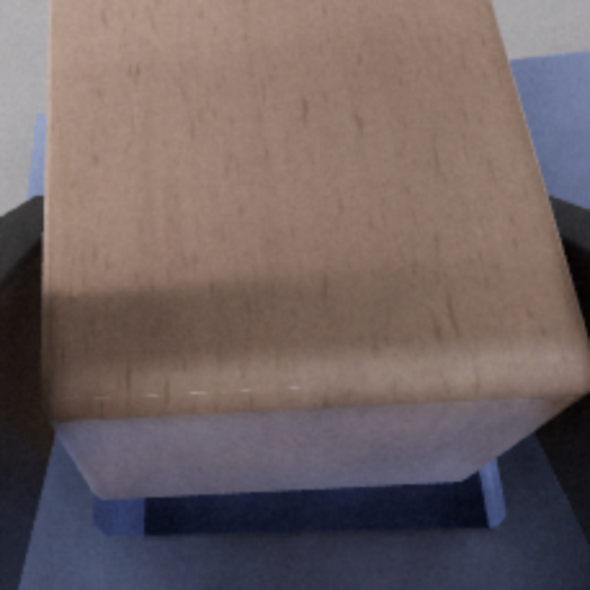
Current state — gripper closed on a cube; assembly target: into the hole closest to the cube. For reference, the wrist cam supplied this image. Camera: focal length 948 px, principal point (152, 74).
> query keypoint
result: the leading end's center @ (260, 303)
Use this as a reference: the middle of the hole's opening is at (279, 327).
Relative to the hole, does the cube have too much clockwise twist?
No.
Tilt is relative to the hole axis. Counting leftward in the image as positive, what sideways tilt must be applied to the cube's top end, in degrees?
9°
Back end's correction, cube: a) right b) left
b
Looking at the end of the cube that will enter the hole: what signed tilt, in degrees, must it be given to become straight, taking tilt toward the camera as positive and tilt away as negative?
7°
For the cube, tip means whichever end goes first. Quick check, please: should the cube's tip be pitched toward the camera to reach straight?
Yes
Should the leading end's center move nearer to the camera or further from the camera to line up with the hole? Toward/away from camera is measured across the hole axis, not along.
nearer
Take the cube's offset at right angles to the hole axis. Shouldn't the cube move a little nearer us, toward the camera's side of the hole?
Yes
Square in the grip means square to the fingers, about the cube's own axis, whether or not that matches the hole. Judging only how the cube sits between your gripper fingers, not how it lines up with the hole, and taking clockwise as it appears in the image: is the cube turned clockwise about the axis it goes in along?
No
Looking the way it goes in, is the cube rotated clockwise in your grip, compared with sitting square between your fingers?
No
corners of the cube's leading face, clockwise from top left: (89, 156), (400, 139), (470, 483), (92, 502)
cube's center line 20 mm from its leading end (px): (270, 246)
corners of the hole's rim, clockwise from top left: (111, 180), (439, 148), (508, 527), (92, 536)
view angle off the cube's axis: 19 degrees
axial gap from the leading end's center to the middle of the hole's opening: 0.69 cm
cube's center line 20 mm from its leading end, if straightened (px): (236, 236)
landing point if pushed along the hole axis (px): (268, 323)
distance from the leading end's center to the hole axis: 0.17 cm
